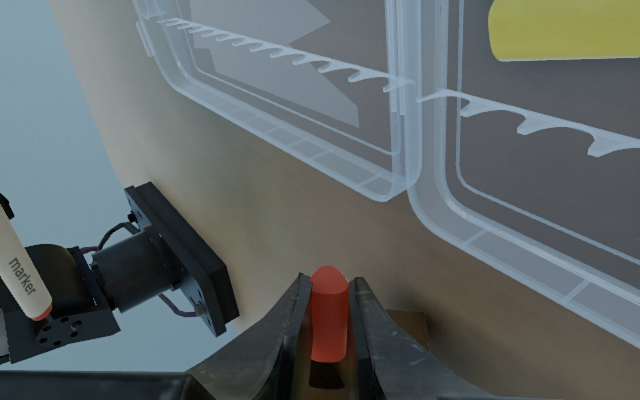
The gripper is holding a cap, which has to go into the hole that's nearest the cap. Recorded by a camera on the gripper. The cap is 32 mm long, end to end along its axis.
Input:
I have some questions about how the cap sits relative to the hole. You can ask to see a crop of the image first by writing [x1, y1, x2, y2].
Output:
[210, 220, 390, 400]
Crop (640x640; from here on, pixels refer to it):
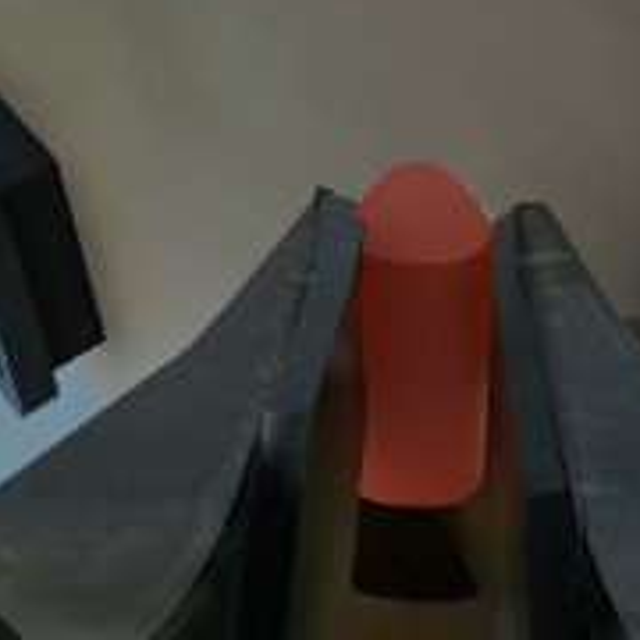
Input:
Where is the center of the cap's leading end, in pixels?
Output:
(414, 454)
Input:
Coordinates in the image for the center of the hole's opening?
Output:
(414, 515)
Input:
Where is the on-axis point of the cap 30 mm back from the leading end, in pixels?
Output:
(419, 234)
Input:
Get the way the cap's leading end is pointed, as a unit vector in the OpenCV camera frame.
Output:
[0.00, 0.79, 0.61]
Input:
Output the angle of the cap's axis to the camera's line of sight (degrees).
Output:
35 deg
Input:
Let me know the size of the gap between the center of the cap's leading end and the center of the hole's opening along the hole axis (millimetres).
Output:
6.3 mm
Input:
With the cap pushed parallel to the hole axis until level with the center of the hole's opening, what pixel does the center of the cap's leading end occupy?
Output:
(407, 482)
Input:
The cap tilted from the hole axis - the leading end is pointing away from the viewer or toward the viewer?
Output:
toward
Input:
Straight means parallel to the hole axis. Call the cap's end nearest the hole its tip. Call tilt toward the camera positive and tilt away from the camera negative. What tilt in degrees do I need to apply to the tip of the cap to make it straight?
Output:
-10°
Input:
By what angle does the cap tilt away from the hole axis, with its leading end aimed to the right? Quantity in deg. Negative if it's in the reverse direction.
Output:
7
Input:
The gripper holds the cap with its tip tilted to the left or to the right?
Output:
The tip is tilted to the right.
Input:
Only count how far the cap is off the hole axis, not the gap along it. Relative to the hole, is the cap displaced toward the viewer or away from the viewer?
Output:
Away from the viewer
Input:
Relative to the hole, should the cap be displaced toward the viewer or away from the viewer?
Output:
Toward the viewer
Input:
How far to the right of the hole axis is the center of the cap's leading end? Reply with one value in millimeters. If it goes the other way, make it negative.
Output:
-1.4
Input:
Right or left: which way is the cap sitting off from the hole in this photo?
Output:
left
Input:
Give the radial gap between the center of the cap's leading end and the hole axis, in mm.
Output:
3.3 mm
